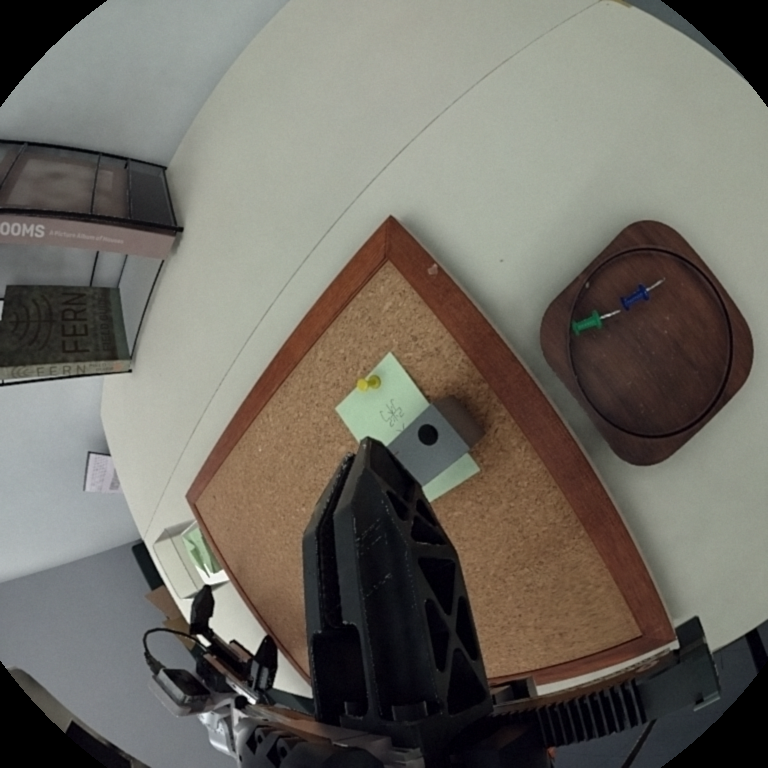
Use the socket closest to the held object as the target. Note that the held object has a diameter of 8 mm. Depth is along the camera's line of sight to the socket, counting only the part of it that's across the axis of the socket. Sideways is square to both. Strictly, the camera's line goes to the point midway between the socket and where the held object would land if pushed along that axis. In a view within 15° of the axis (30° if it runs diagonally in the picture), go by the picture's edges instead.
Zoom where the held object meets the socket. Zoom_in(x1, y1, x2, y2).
zoom_in(370, 380, 470, 480)
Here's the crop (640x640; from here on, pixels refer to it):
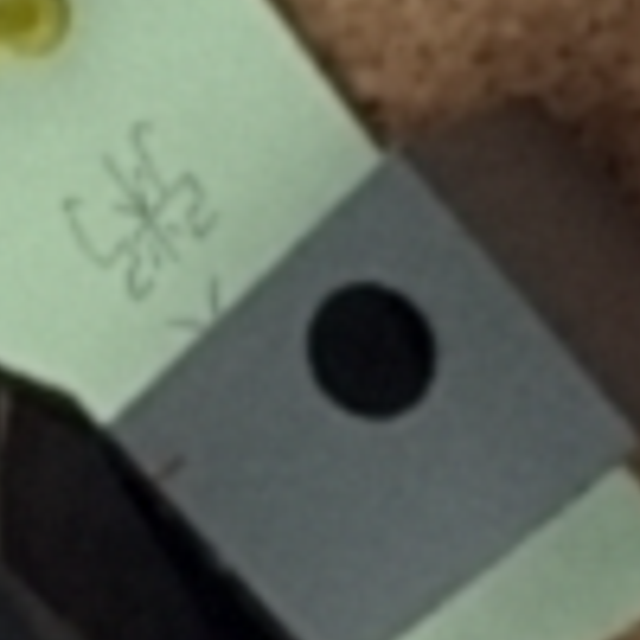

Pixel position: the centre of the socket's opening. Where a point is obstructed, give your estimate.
(370, 351)

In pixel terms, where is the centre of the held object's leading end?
(187, 458)

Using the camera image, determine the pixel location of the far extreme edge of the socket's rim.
(315, 383)

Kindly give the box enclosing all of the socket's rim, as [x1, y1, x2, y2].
[305, 281, 437, 420]

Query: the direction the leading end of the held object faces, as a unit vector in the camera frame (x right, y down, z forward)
[0.52, -0.12, 0.84]

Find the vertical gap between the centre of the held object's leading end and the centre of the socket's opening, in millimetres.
28.6 mm

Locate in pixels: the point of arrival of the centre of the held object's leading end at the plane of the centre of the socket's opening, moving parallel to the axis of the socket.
(396, 336)

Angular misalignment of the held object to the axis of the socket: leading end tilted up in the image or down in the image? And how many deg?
Up, 1°

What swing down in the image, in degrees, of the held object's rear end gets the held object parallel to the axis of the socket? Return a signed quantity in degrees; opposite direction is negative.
-1

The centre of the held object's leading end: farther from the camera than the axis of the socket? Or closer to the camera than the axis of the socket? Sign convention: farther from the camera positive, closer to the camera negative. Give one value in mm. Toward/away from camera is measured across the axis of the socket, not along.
-2.2
